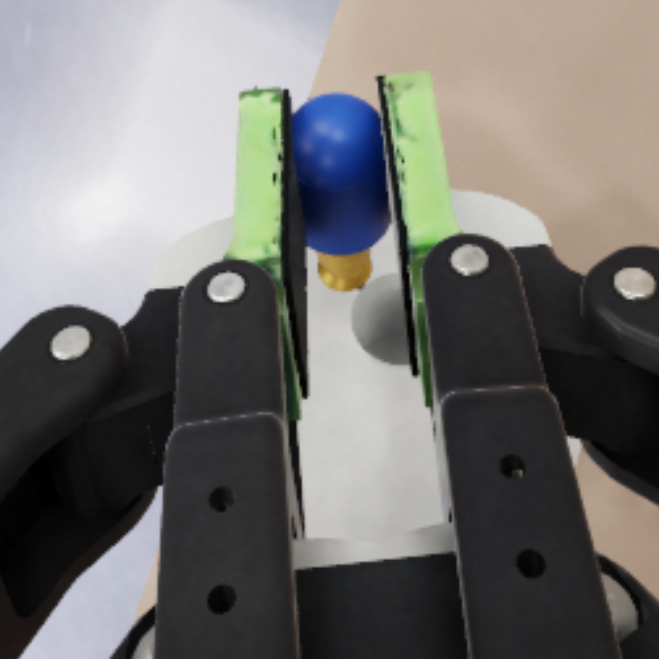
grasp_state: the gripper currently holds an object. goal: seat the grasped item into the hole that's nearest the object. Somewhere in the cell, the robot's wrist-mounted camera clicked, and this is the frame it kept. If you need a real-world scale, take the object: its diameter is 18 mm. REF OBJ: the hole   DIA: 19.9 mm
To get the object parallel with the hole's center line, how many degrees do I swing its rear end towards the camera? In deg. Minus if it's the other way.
0
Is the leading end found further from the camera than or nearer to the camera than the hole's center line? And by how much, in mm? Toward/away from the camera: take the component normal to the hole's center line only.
Nearer, 3 mm
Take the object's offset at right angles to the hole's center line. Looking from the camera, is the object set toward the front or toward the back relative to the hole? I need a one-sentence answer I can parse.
It is set toward the front.
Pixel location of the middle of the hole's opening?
(401, 317)
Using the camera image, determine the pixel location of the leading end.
(345, 273)
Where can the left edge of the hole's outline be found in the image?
(350, 318)
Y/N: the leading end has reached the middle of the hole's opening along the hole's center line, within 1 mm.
No
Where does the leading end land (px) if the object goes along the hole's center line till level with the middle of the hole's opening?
(348, 329)
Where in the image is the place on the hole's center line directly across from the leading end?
(401, 260)
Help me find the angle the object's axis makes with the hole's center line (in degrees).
1°
